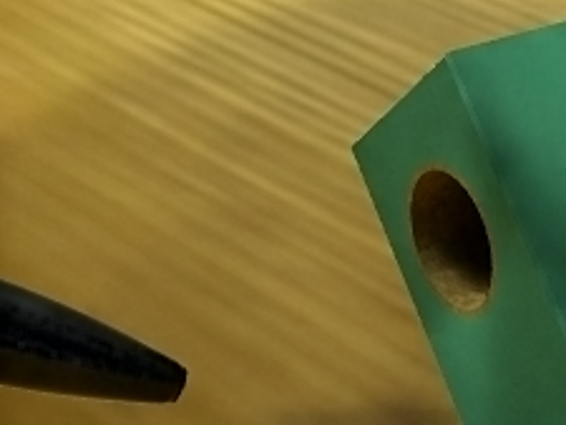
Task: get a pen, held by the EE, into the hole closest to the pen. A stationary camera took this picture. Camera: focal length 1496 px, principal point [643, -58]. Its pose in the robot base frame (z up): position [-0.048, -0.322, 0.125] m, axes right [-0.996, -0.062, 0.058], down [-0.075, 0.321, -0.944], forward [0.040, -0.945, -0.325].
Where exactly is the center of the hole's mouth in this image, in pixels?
[450, 239]
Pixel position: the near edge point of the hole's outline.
[484, 226]
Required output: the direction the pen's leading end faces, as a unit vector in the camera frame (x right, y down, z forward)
[0.82, 0.40, 0.40]
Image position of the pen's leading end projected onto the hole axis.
[167, 341]
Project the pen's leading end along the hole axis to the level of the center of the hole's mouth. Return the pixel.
[466, 279]
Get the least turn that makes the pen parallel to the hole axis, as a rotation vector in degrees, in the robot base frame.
[-20, 20, 23]
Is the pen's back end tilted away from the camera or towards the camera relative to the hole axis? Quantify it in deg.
away, 1.8 degrees
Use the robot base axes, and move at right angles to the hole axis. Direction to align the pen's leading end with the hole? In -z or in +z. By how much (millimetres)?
+z, 3 mm
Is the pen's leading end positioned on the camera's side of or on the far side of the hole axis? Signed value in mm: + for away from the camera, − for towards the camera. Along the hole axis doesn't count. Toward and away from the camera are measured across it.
-1
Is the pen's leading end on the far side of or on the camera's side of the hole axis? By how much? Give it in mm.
camera's side, 1 mm
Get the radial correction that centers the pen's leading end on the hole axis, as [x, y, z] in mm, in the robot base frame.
[2.4, -2.4, 3.4]
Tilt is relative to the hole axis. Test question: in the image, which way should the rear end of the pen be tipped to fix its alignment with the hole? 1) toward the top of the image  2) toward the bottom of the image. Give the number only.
2
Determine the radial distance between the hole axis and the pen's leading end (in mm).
5 mm
